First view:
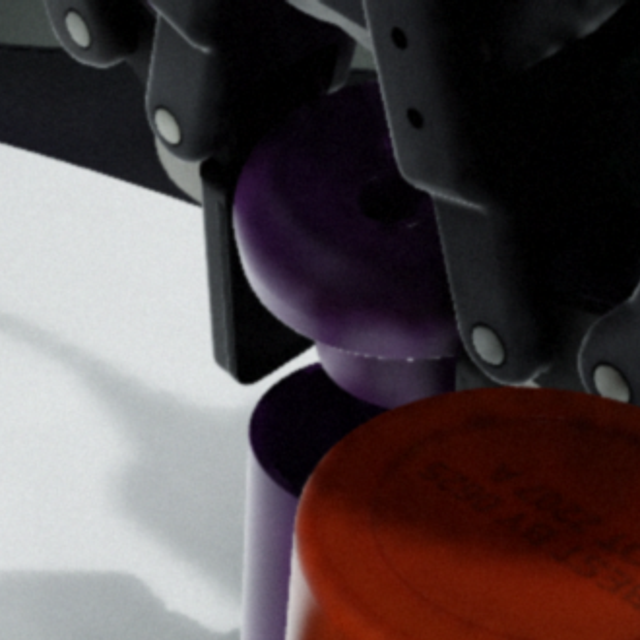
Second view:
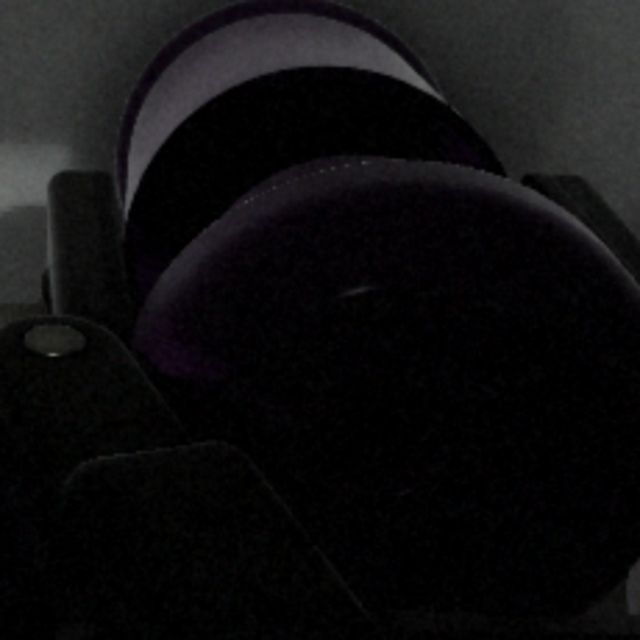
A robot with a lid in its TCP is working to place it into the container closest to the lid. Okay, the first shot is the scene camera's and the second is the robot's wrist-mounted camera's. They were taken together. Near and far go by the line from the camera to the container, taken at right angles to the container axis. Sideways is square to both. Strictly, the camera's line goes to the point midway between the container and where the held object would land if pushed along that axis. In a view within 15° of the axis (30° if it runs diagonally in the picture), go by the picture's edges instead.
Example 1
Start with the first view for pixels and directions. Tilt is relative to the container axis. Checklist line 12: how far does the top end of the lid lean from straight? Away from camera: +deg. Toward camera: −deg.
-13°
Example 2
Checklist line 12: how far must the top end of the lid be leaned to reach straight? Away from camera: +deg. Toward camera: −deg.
13°
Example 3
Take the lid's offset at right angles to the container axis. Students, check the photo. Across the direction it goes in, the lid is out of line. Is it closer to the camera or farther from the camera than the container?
Farther
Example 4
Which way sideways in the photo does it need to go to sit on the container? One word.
left
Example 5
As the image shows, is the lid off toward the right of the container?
Yes
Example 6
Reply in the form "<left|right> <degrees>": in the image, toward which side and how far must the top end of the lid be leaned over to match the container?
right 6
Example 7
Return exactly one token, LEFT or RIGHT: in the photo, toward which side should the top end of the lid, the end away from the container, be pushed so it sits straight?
RIGHT
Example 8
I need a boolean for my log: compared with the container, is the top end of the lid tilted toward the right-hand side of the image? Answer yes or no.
no
